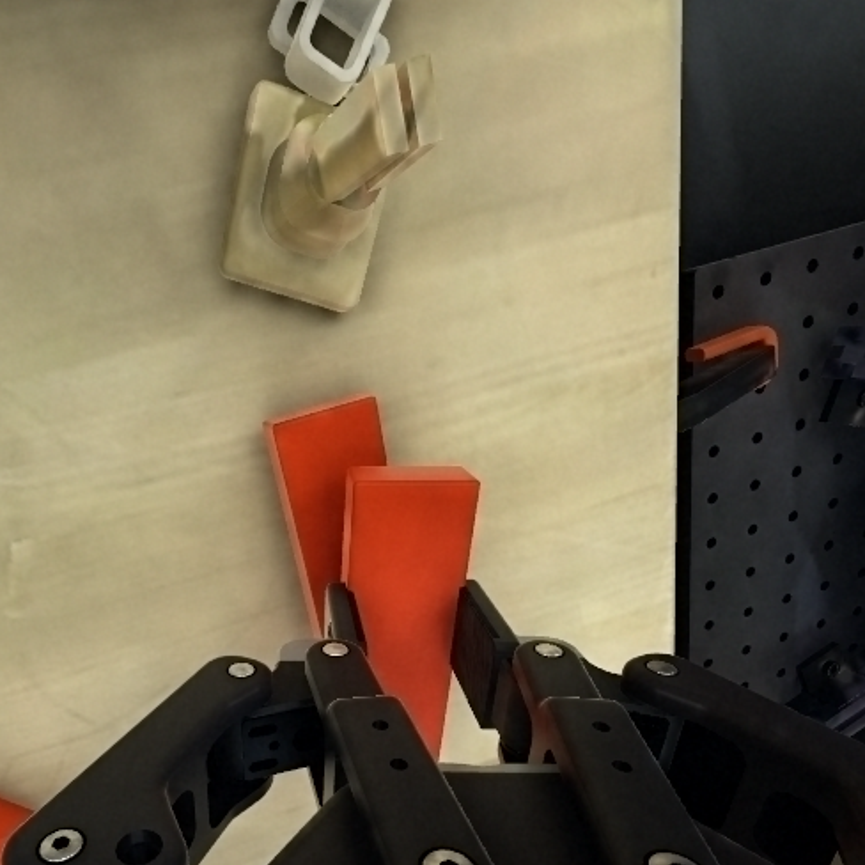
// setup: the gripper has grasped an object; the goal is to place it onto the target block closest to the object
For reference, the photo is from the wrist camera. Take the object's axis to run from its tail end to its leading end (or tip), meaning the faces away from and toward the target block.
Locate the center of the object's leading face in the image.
[390, 621]
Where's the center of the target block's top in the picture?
[356, 563]
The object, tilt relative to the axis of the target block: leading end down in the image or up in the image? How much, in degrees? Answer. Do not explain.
6 deg up
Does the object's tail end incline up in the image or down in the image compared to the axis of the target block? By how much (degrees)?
6 deg down
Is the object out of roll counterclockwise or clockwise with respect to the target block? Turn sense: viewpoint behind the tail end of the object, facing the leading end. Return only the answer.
Clockwise
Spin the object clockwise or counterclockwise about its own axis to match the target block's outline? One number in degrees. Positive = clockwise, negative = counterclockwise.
-13
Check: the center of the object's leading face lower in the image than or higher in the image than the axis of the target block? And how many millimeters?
14 mm lower
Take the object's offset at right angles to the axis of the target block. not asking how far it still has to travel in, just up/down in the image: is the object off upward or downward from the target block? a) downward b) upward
a
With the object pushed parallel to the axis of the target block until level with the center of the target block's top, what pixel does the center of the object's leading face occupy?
[374, 606]
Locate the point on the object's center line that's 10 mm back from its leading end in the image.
[397, 639]
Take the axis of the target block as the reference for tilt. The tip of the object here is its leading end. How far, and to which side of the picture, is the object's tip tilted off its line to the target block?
12° to the right
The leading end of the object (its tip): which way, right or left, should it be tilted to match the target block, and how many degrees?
Left, 12°
